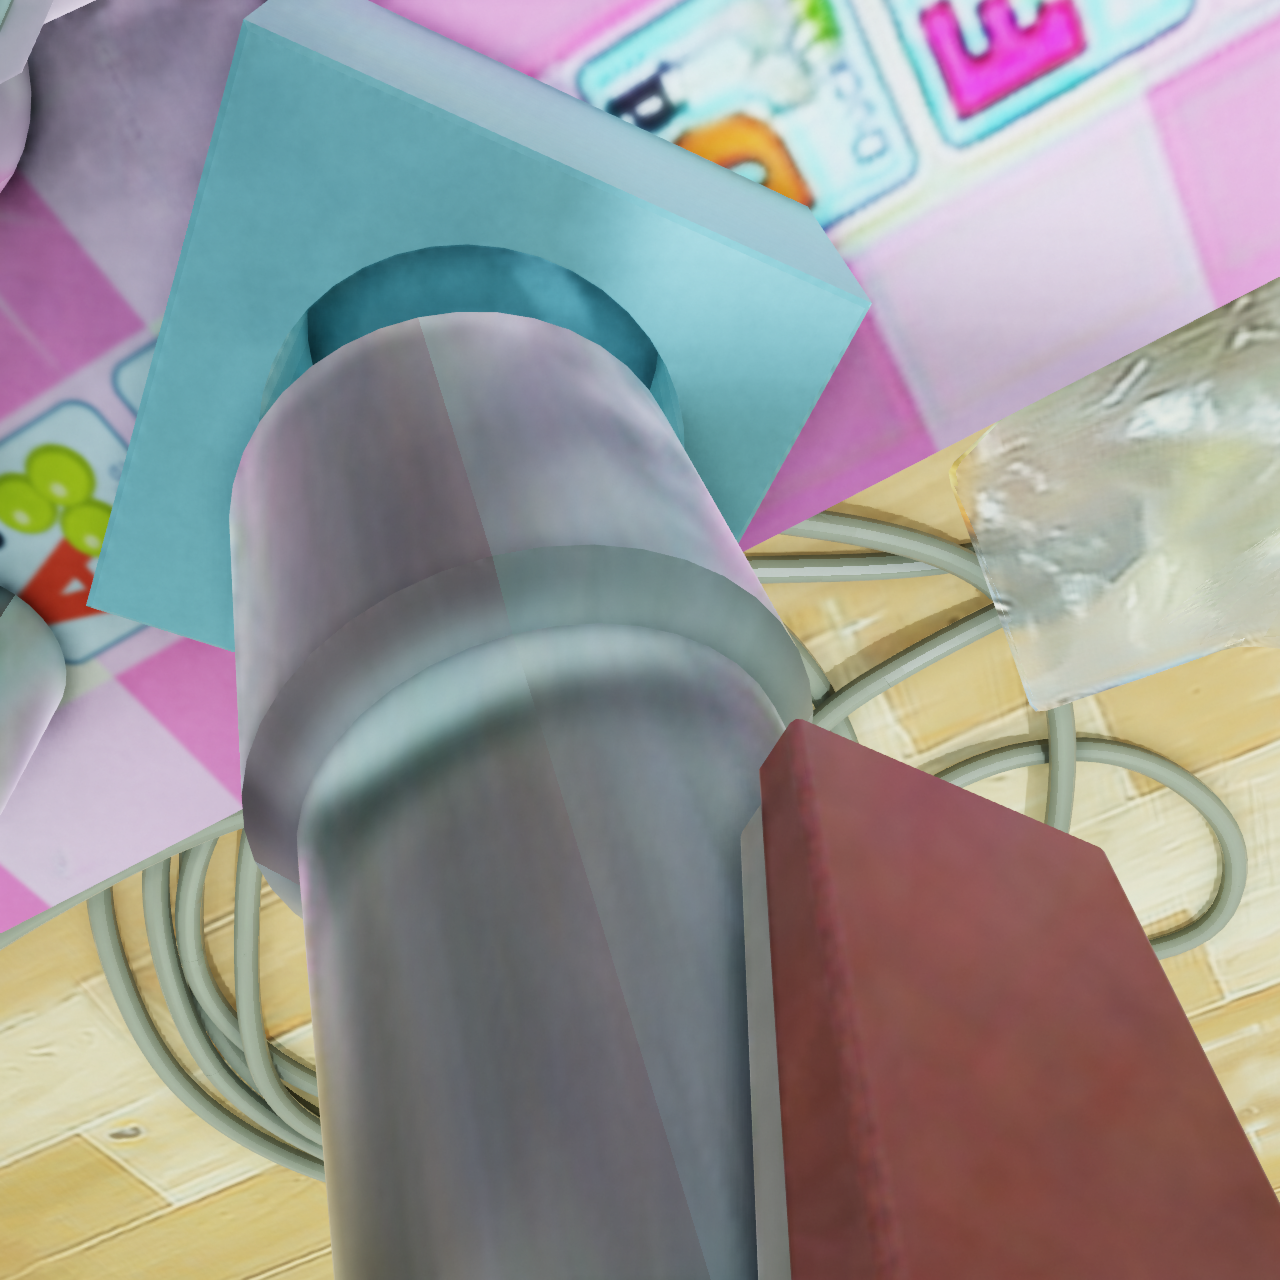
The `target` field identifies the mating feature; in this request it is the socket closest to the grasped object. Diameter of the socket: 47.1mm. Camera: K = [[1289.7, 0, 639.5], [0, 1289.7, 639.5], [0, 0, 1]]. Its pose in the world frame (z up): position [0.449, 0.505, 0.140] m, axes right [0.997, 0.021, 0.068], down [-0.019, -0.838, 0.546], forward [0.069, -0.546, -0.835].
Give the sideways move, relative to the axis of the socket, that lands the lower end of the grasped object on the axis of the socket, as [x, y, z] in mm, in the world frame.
[0.0, -2.4, 0.0]
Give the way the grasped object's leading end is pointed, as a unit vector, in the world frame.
[-0.20, 0.10, -0.97]
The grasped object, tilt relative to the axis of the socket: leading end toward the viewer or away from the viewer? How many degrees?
Toward, 4.4 degrees
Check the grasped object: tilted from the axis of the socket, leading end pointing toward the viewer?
Yes
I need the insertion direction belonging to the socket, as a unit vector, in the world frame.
[0.00, 0.00, -1.00]
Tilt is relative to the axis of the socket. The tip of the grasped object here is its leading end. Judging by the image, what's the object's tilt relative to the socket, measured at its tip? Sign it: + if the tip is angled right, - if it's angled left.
-12.1°
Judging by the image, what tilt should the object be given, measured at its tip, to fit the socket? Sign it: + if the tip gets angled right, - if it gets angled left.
12.1°
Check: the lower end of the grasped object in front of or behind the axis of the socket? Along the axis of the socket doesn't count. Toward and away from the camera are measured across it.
In front
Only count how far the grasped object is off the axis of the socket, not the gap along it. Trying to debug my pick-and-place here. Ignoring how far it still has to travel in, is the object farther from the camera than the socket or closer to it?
Closer
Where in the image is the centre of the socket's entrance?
(475, 456)
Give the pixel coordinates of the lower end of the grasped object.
(465, 523)
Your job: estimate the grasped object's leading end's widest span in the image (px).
456 px
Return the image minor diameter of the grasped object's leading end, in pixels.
377 px
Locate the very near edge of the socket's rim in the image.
(494, 246)
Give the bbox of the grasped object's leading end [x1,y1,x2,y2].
[230, 313, 681, 695]
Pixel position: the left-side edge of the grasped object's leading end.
(229, 526)
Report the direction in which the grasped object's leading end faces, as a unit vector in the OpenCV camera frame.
[-0.26, -0.61, 0.74]
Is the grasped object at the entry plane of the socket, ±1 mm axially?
No
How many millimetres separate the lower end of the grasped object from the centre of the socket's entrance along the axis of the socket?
21 mm
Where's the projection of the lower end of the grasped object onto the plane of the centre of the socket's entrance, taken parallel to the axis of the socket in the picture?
(474, 436)
